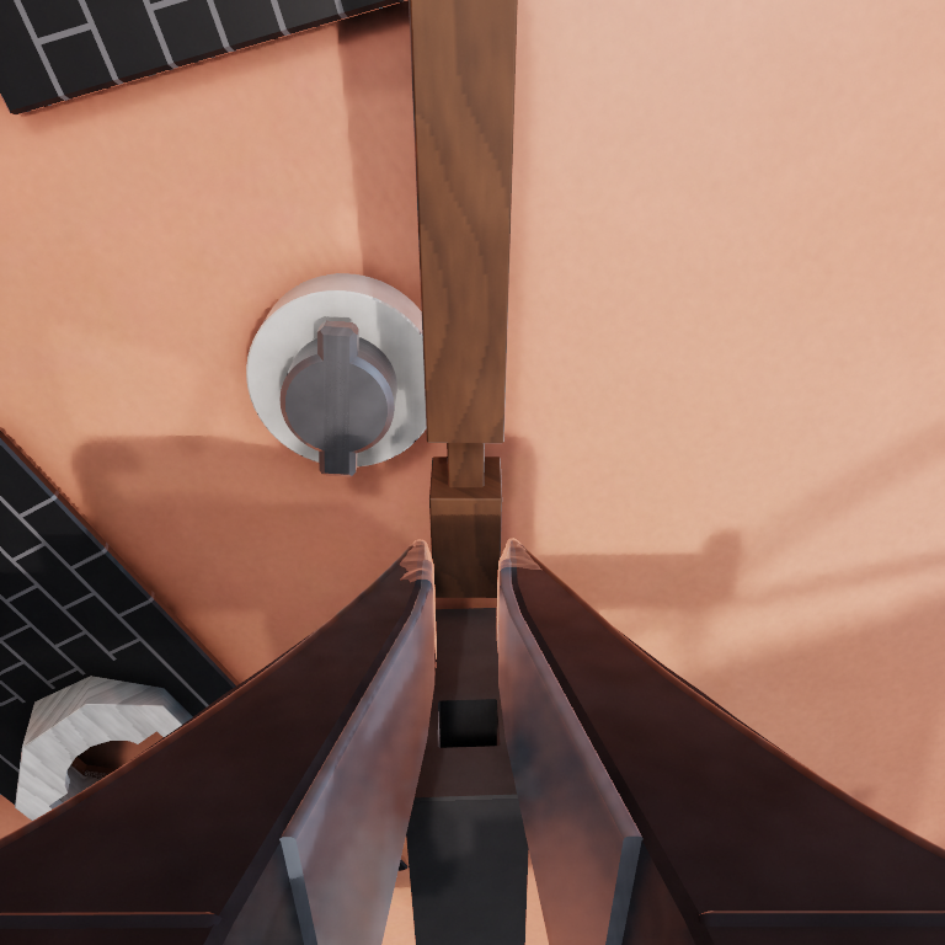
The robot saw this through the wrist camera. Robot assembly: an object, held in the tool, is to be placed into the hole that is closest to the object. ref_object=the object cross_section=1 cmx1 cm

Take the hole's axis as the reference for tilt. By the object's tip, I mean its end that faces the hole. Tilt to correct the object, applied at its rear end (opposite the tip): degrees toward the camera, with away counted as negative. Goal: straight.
-7°

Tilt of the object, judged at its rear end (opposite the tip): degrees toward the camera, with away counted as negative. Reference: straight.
7°

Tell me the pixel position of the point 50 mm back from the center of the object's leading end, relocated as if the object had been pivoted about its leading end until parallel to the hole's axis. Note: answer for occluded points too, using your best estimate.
(459, 255)

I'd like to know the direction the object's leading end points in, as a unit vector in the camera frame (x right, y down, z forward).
[0.00, 0.79, 0.61]

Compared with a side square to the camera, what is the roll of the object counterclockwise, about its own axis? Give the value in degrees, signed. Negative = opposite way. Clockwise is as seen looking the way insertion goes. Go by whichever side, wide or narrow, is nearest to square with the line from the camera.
-1

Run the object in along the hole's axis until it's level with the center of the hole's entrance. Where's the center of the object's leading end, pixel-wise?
(469, 729)

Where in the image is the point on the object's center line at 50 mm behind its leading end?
(465, 272)

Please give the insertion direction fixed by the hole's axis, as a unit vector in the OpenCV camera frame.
[0.01, 0.87, 0.50]

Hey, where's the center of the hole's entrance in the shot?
(468, 722)

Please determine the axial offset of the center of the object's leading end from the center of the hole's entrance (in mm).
34.3 mm

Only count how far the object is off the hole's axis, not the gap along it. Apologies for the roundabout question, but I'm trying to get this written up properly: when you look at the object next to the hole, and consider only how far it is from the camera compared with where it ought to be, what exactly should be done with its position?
Move it farther from the camera

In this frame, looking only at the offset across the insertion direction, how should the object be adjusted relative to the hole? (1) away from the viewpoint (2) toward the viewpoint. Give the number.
1

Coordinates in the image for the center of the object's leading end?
(466, 575)

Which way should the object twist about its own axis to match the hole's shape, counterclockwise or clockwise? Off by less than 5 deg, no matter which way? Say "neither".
neither

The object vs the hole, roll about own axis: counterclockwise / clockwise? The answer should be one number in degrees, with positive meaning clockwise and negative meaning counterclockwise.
+2

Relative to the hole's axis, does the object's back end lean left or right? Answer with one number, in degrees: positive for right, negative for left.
+1

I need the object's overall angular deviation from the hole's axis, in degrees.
7 deg
